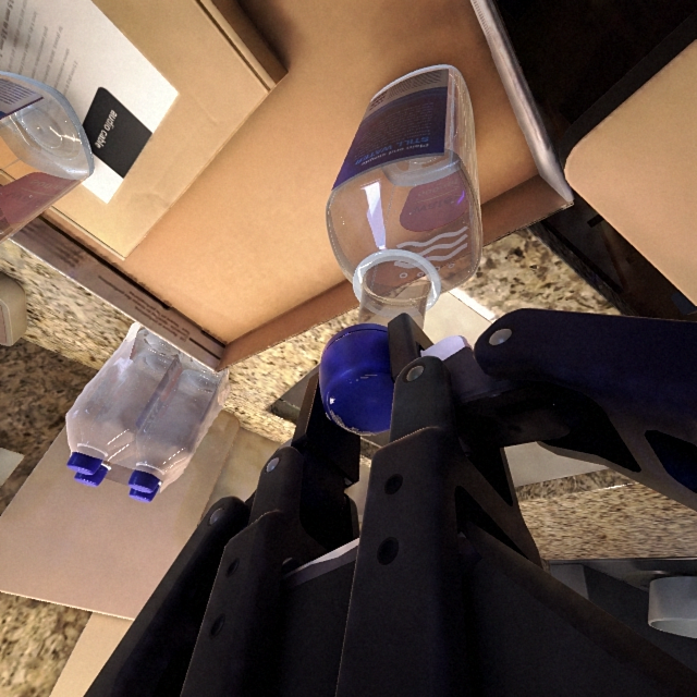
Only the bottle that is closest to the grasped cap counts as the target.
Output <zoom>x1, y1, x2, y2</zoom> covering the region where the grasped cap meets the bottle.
<zoom>250, 240, 440, 430</zoom>
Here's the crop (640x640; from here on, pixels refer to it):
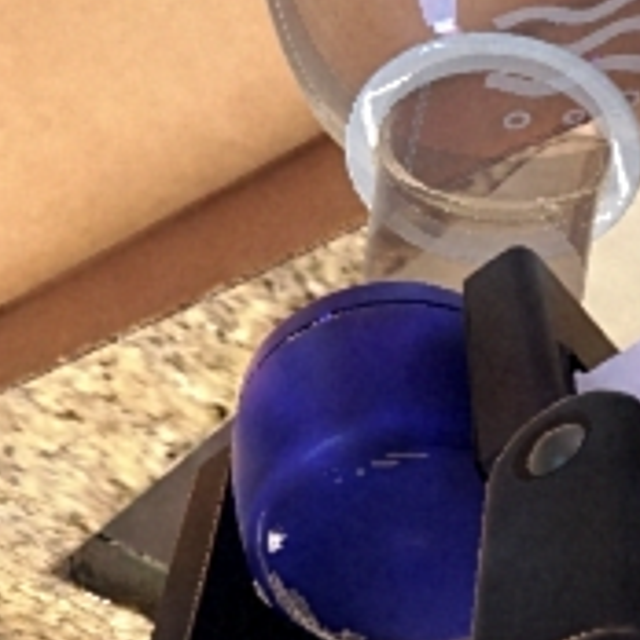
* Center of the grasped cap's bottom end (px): (385, 400)
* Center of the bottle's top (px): (471, 279)
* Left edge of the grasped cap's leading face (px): (237, 393)
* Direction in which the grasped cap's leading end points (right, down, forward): [-0.06, -0.59, 0.80]
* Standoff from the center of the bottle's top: 13.5 mm
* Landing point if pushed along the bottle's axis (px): (406, 301)
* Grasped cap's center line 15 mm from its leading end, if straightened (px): (360, 526)
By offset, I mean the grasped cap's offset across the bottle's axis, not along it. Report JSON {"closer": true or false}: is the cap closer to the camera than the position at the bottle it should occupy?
{"closer": false}
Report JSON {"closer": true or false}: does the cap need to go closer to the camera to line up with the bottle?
{"closer": true}
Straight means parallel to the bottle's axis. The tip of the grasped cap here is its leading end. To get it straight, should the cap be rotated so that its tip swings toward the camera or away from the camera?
Toward the camera
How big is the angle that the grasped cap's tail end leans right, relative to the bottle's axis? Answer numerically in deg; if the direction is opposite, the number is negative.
+13.1
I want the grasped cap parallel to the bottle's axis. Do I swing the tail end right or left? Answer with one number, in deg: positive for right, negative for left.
-13.1
